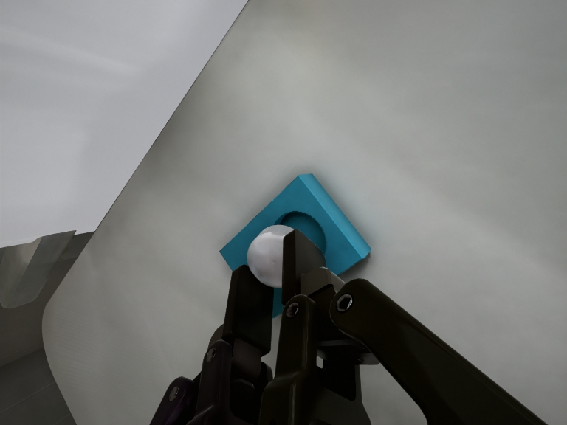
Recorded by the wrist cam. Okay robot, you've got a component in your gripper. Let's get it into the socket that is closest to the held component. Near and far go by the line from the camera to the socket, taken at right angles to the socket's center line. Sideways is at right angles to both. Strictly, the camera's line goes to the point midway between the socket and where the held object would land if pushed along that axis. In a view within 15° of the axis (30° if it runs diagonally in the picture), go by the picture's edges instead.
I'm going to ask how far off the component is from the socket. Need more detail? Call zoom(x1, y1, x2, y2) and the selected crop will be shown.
zoom(220, 170, 360, 310)
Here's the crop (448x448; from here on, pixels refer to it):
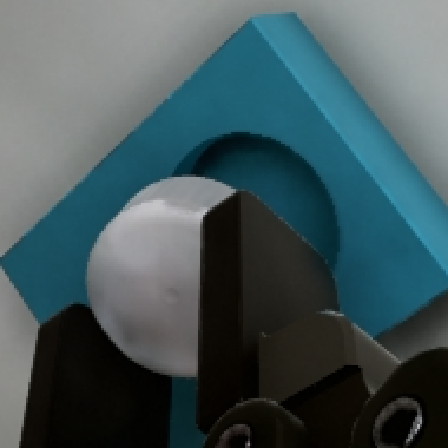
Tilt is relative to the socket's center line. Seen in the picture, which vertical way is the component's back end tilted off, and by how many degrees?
Down, 12°
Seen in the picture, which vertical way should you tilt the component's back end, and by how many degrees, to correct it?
Up, 12°
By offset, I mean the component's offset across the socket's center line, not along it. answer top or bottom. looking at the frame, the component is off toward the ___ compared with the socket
bottom
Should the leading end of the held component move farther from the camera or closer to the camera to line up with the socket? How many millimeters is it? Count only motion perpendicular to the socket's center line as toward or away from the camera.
1.6 mm closer
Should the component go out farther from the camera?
No
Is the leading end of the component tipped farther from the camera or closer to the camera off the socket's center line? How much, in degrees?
6° farther
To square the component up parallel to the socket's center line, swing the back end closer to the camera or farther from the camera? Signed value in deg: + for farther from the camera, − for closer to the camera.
6
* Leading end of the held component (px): x=196, y=261
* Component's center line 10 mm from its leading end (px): x=176, y=288
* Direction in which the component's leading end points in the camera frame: [0.28, -0.28, 0.92]
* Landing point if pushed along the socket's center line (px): x=241, y=237
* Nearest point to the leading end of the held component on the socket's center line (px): x=201, y=253
